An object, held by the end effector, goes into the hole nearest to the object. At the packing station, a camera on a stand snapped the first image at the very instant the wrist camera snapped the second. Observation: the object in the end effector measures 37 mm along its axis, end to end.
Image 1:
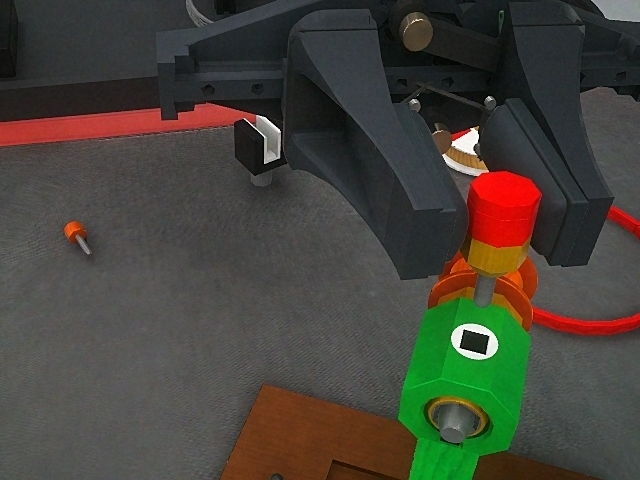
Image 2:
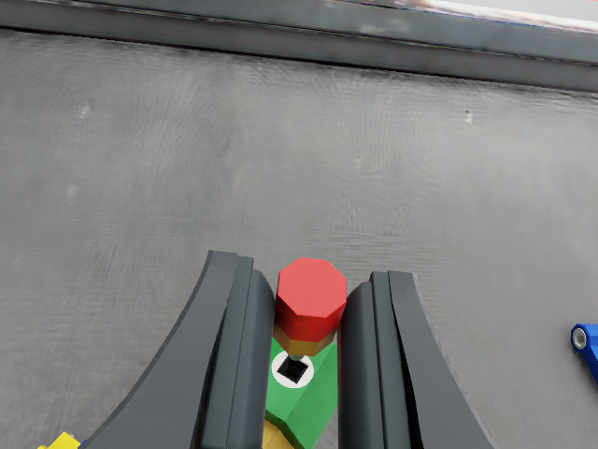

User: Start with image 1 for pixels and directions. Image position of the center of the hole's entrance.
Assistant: (474, 341)
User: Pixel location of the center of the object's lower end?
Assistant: (481, 304)
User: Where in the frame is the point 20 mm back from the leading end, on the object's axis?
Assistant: (493, 244)
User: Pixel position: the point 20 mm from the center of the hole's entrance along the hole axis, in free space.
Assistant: (488, 291)
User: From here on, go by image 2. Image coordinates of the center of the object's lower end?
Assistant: (295, 355)
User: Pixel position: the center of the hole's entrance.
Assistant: (292, 368)
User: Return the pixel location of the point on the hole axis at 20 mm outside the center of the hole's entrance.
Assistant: (302, 331)
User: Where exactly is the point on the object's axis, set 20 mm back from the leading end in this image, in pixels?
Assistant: (303, 321)
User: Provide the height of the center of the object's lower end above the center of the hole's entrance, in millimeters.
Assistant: 12 mm
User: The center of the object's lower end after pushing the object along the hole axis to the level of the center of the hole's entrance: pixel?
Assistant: (290, 376)
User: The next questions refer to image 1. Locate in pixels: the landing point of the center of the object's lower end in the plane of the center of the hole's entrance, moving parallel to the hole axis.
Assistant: (473, 333)
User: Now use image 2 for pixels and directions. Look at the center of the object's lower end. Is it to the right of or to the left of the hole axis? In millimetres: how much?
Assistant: 0 mm
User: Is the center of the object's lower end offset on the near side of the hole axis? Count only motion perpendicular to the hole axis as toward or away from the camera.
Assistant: yes
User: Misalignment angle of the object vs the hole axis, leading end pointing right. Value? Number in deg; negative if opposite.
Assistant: 0
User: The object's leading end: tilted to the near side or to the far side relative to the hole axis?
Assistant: far side
